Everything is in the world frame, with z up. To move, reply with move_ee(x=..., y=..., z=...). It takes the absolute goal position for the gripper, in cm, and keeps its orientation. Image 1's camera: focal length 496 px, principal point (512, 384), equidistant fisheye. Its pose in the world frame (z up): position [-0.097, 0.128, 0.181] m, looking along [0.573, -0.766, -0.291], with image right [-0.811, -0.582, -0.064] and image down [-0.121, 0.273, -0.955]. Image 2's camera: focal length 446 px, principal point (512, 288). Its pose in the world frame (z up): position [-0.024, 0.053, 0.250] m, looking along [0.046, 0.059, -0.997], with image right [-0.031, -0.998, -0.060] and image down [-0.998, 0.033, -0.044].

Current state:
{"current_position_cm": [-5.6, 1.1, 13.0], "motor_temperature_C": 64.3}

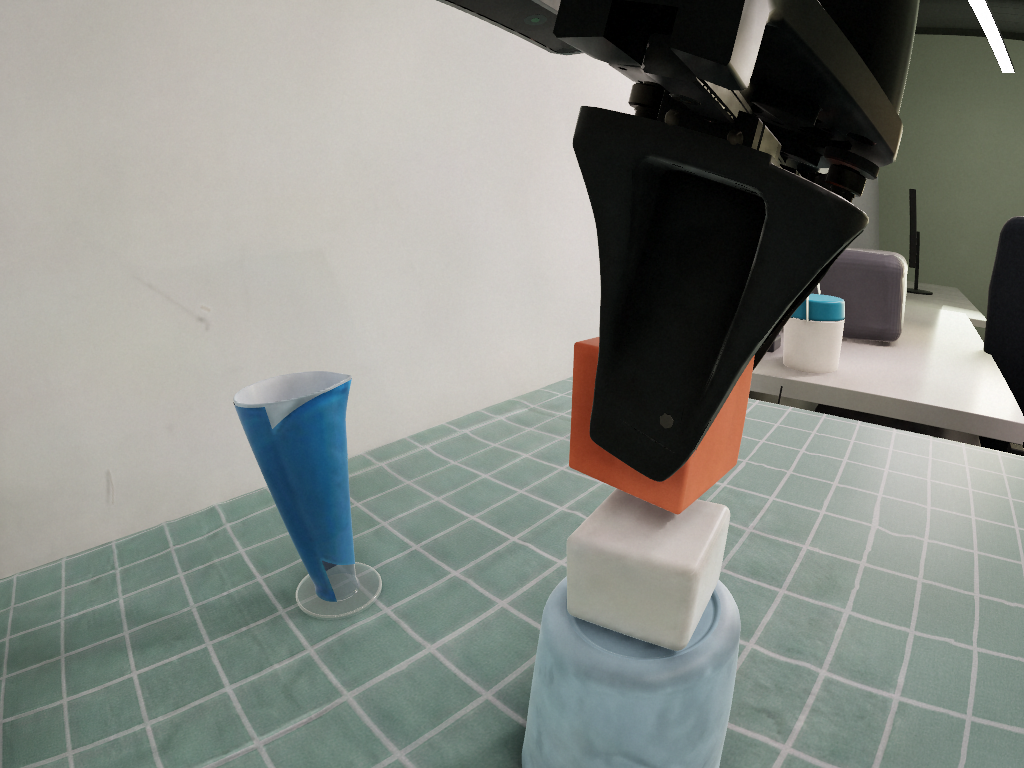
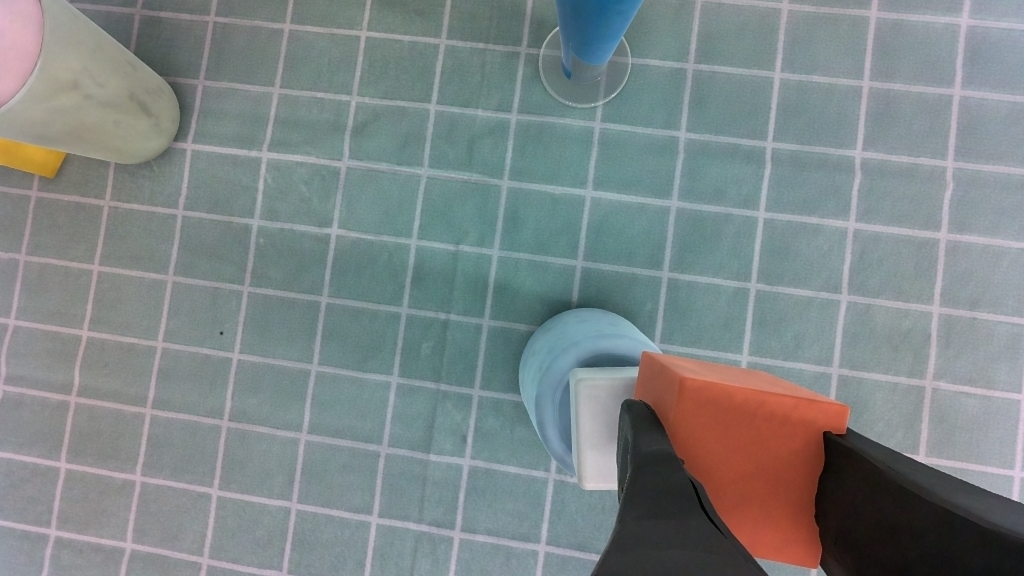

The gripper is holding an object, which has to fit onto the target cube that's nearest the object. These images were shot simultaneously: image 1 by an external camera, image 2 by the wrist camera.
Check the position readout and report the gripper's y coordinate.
1.1

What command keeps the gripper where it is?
move_ee(x=-5.6, y=1.1, z=13.0)

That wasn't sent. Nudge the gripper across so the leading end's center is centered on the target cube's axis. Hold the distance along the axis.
move_ee(x=-6.2, y=2.7, z=13.0)

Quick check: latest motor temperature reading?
64.3 C
